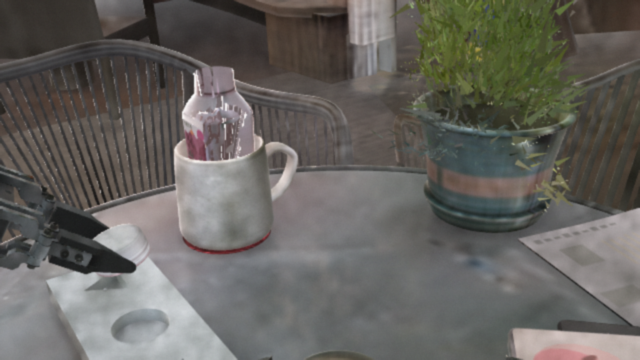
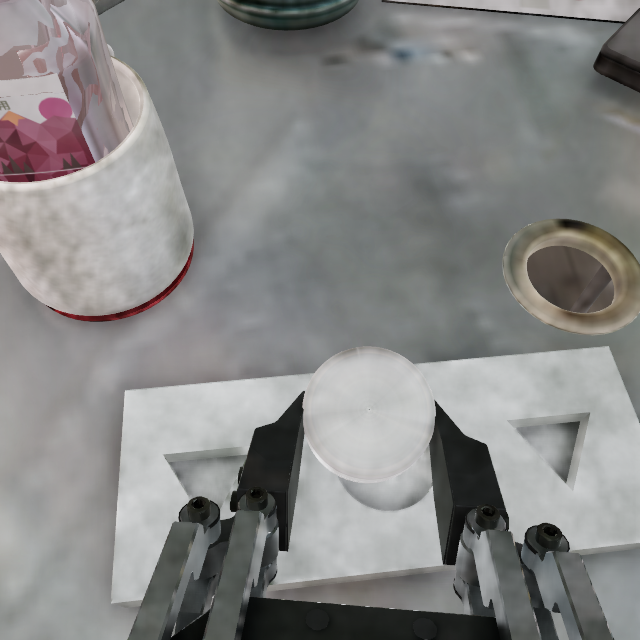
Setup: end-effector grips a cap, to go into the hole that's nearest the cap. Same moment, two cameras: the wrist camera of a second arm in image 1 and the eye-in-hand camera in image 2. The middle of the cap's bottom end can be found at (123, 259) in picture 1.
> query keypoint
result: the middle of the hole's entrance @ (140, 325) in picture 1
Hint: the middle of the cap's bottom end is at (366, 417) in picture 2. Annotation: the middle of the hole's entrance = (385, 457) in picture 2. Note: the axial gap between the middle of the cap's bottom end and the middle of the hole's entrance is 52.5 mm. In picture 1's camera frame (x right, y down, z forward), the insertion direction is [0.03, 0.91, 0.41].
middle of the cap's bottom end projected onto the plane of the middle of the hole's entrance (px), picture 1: (133, 317)
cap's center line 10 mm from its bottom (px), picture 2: (367, 413)
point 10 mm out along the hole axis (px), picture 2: (388, 450)

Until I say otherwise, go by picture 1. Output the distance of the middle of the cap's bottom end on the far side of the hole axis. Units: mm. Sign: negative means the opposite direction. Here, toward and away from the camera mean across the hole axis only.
12.1

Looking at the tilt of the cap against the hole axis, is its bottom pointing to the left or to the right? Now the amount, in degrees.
right, 13°

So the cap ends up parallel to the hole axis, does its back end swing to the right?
yes
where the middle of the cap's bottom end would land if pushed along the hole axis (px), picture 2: (355, 463)
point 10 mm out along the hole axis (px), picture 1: (138, 314)

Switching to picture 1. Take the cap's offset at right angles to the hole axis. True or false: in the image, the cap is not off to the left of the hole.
False
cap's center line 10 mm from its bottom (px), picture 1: (117, 248)

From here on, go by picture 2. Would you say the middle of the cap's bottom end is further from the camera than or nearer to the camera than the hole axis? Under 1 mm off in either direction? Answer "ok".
nearer

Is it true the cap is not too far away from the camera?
Yes
